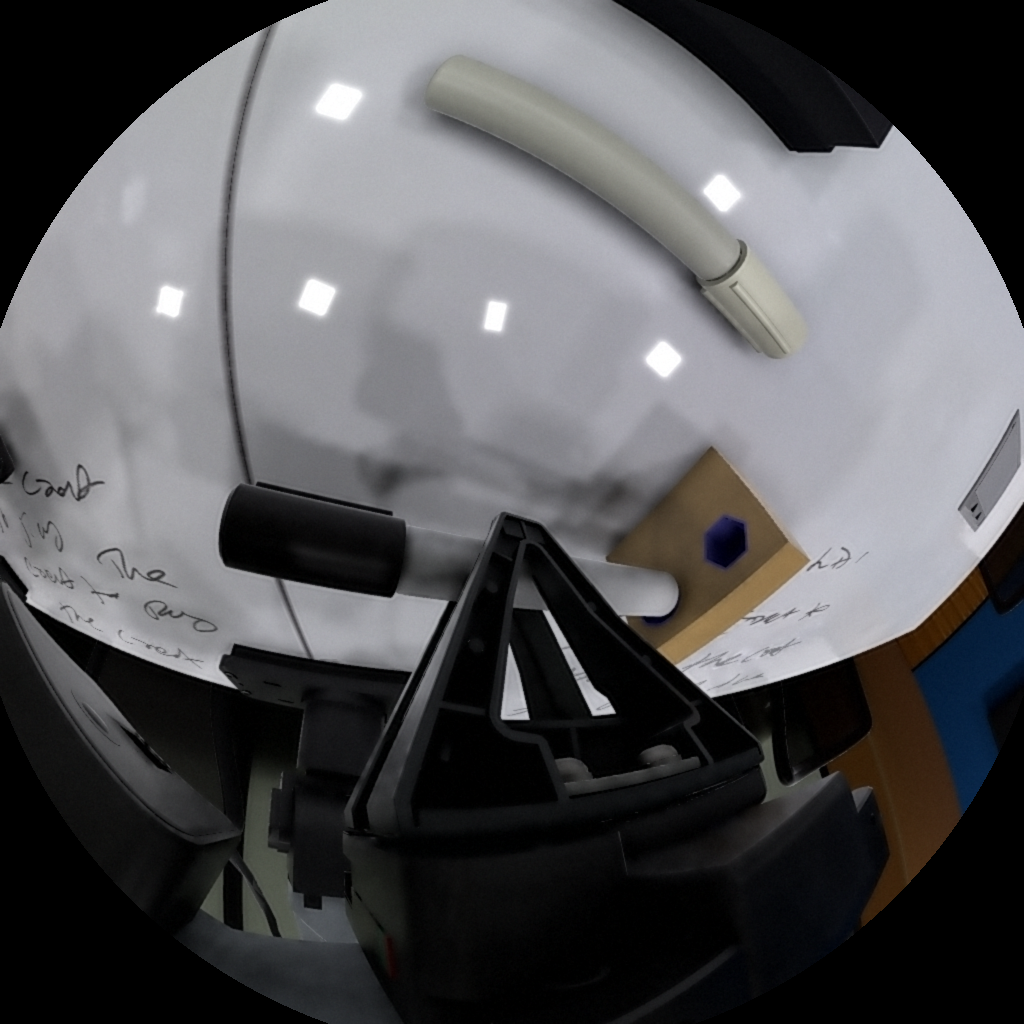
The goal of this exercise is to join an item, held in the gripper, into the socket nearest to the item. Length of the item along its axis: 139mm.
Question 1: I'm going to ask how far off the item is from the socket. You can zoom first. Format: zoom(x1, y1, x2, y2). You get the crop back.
zoom(570, 520, 730, 680)
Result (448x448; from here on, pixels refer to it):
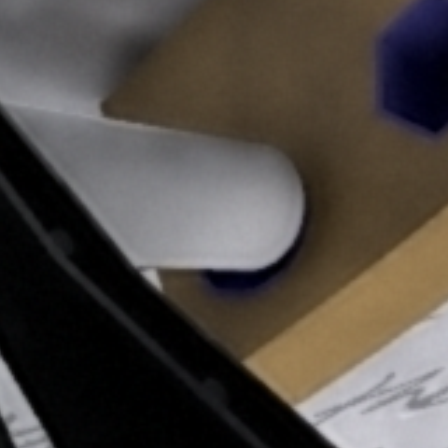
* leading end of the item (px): (259,207)
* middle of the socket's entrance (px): (246,226)
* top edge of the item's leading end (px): (273,146)
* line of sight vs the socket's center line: 41 deg
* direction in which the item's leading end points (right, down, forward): [0.87, 0.20, 0.45]
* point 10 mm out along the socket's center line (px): (199,213)
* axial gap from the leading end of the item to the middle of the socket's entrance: 2 mm
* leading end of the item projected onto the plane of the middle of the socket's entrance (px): (270,211)
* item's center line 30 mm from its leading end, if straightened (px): (102,158)

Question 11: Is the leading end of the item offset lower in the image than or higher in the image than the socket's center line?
higher

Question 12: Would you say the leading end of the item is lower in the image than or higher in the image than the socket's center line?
higher

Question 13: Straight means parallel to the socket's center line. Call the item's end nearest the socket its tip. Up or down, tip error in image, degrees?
Up 7°

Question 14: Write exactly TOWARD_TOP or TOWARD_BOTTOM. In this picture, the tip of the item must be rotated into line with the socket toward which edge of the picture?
TOWARD_BOTTOM

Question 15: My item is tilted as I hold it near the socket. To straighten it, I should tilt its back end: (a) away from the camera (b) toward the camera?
a

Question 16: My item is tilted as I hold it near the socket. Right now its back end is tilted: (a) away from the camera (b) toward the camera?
b

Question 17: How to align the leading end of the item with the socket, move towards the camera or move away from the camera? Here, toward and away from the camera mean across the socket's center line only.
away

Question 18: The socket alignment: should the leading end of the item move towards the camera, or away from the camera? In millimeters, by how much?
away, 3 mm
